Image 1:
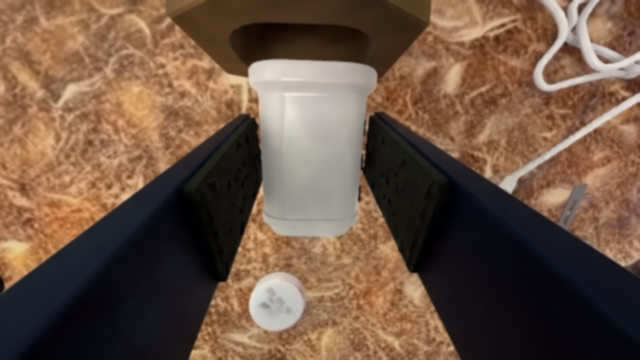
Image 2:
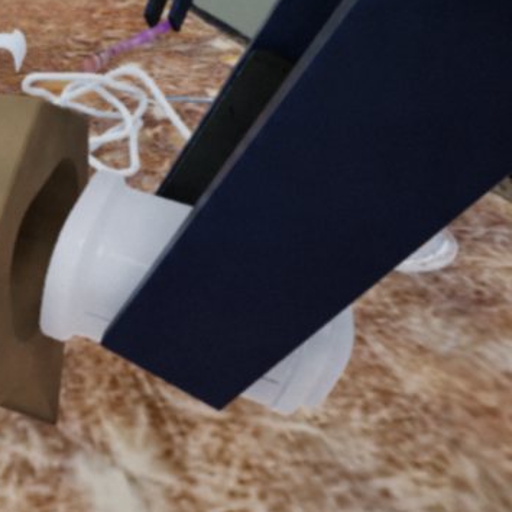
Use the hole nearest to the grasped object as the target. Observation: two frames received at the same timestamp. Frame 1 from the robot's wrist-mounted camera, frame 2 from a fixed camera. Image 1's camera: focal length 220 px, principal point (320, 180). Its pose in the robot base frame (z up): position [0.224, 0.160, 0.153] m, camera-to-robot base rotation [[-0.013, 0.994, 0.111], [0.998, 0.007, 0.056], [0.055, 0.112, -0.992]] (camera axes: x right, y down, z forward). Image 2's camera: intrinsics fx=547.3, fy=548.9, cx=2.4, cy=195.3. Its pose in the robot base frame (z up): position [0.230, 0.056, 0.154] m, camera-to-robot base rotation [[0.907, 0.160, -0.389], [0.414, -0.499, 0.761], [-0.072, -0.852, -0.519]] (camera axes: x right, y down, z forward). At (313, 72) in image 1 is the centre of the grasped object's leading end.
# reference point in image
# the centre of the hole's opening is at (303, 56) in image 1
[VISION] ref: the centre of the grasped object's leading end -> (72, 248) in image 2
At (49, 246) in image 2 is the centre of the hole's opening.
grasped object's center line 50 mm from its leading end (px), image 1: (311, 203)
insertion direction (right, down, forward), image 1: [0.01, -0.99, -0.11]
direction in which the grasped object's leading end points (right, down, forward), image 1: [0.03, -0.97, -0.26]
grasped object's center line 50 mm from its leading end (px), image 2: (285, 319)
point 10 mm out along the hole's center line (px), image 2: (87, 255)
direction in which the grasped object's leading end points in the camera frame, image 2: [-0.90, -0.29, 0.31]
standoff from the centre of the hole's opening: 5.0 mm
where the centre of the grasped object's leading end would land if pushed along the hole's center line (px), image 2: (53, 244)
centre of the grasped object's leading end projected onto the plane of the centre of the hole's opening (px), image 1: (313, 58)
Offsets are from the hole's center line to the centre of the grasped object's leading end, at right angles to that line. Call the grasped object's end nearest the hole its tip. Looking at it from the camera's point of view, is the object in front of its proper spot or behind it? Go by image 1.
behind
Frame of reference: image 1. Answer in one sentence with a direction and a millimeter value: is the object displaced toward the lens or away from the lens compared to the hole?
It is displaced 1.6 mm away from the lens.
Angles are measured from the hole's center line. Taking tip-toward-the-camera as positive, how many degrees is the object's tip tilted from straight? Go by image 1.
8 degrees
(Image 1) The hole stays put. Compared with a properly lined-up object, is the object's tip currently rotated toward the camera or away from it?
The tip is rotated 8° toward the camera.
